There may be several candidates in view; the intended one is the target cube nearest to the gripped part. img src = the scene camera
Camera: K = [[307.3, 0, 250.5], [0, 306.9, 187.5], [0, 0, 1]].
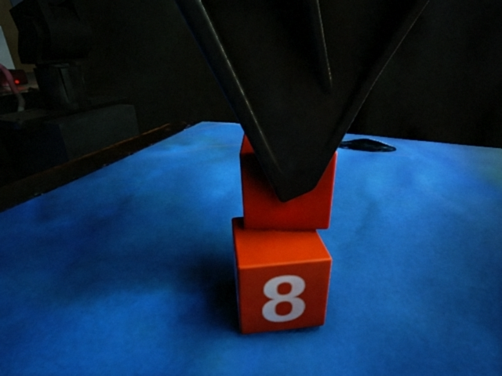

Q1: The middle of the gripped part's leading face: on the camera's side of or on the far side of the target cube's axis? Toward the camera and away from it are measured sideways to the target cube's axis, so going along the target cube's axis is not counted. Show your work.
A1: Lower end at (284, 206), target cube at (276, 235)
Gap along the axis ≈ 1.8 mm
Pushed straight on, it lands at (284, 210)
Its miss has a component of 24.5 px away from the camera
Scale that way ≈ 1.44 px/mm
Offset = 24.5 / 1.44 = 17.0 mm
Answer: Far side

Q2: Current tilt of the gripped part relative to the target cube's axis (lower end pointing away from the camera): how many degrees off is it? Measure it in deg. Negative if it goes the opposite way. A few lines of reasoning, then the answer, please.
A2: If it were straight, the gripped part would be seen about 61° from end-on
It's seen about 56° from end-on
Its tail end leans 61 - 56 = 5° towards the camera, so its lower end points away from the camera
Answer: 5

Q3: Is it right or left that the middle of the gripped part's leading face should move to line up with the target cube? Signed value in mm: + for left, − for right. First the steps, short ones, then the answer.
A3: Lower end at (284, 206), target cube at (276, 235)
Gap along the axis ≈ 1.8 mm
Pushed straight on, it lands at (284, 210)
Its miss has a component of 7.4 px right
Scale that way ≈ 2.71 px/mm
Offset = 7.4 / 2.71 = 2.7 mm
Answer: 2.7

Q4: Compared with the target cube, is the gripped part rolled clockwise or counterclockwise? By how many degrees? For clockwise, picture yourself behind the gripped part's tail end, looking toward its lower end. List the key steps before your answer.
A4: Across its lower end, its midline runs from (246, 206) to (323, 206)
Matched to the target cube, that would run from (246, 210) to (321, 203)
So it's rolled about 10° clockwise
Answer: Clockwise, 10 degrees

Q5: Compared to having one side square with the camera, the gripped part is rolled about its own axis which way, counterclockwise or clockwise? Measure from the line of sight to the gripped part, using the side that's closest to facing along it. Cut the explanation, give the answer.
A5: Counterclockwise
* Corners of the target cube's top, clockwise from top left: (230, 216), (306, 210), (333, 258), (236, 267)
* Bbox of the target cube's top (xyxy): [230, 210, 333, 267]
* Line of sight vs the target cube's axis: 55 degrees
